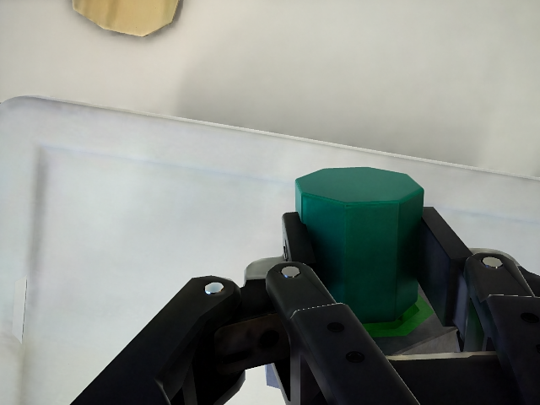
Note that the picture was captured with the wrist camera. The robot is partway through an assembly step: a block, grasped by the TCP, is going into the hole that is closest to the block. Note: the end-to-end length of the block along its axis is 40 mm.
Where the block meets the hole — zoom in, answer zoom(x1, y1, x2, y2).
zoom(220, 125, 500, 405)
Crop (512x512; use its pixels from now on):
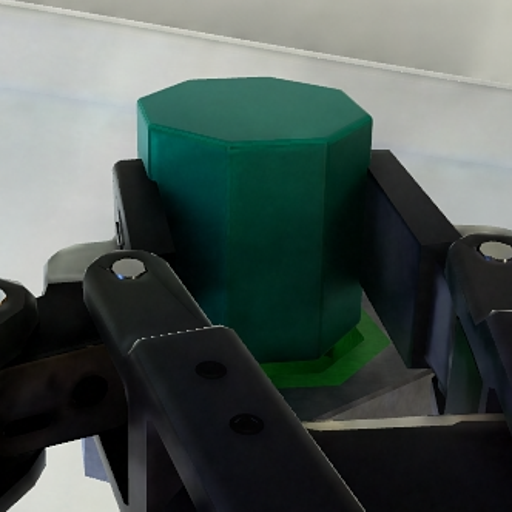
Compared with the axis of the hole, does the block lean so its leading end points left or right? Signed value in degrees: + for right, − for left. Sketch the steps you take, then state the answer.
Leading end at x=246, y=310
30 mm back along its center line: x=249, y=159
If it were straight, that would be at x=251, y=154
The difference has a component of 1.2 px left
At about 5.74 px/mm, that's 1.2 / 5.74 = 0.2 mm
Its back end leans asin(0.2 / 30) = 0° that way
Answer: 0
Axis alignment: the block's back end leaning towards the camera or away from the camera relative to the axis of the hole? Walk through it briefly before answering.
If it were straight, the block would be seen about 66° from end-on
It's seen about 60° from end-on
Its back end leans 66 - 60 = 6° towards the camera, so its leading end points away from the camera
Answer: Towards
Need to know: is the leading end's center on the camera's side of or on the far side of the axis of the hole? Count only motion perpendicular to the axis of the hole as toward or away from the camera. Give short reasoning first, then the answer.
Leading end at x=246, y=310, hole at x=245, y=323
Gap along the axis ≈ 1.9 mm
Pushed straight in, it lands at x=245, y=319
Its miss has a component of 3.9 px away from the camera
Scale that way ≈ 2.31 px/mm
Offset = 3.9 / 2.31 = 1.7 mm
Answer: Far side
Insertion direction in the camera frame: [0.01, 0.97, 0.25]
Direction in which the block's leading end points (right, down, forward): [0.03, 0.94, 0.34]
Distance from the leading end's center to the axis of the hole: 1.7 mm
